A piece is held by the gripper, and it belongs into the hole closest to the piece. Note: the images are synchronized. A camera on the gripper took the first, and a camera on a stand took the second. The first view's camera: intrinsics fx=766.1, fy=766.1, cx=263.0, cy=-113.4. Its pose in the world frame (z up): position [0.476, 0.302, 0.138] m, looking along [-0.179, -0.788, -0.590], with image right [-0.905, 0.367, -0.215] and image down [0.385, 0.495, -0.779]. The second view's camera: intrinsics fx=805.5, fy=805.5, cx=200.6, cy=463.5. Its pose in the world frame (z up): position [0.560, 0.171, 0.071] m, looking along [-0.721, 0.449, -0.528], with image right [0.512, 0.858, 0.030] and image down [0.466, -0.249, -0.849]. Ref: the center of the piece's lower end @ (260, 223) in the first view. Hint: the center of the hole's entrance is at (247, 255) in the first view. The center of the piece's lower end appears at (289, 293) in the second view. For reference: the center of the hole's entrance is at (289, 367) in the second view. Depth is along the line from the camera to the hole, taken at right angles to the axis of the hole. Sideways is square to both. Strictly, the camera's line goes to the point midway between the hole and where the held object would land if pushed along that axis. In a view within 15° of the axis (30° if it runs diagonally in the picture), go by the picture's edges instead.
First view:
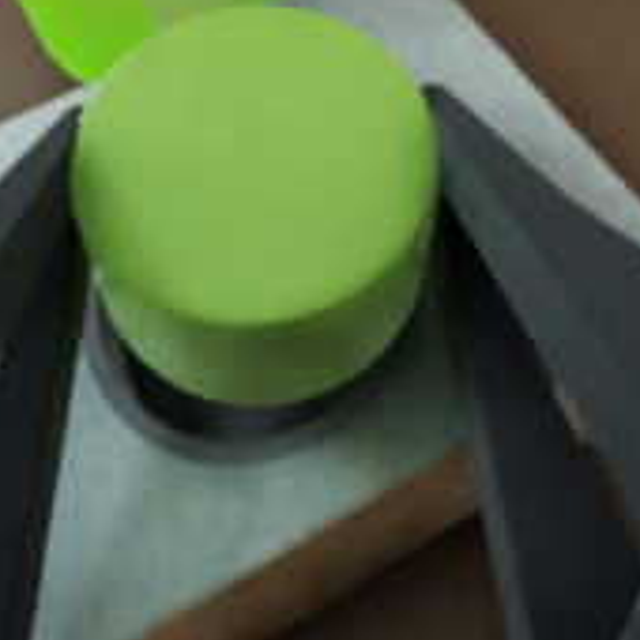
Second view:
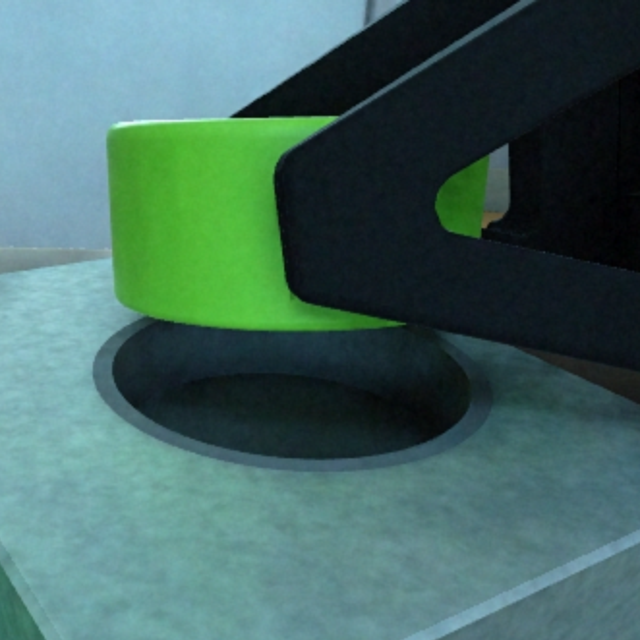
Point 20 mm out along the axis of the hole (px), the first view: (215, 184)
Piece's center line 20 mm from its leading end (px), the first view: (253, 140)
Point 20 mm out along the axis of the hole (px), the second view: (303, 222)
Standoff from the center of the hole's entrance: 9.2 mm
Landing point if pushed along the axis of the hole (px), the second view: (284, 354)
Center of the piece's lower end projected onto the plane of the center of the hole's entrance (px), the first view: (273, 253)

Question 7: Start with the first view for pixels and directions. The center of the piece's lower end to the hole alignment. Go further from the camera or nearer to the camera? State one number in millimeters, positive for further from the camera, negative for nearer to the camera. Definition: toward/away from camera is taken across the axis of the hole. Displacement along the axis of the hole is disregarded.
+1.9

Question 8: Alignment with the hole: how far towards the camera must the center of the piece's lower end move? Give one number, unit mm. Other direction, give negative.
-1.9

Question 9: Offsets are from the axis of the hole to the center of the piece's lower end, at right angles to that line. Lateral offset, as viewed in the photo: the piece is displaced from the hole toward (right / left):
Right

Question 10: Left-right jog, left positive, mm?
3.7 mm

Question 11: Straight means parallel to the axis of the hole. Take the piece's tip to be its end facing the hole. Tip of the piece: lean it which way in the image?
Right

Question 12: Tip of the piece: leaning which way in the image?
Left
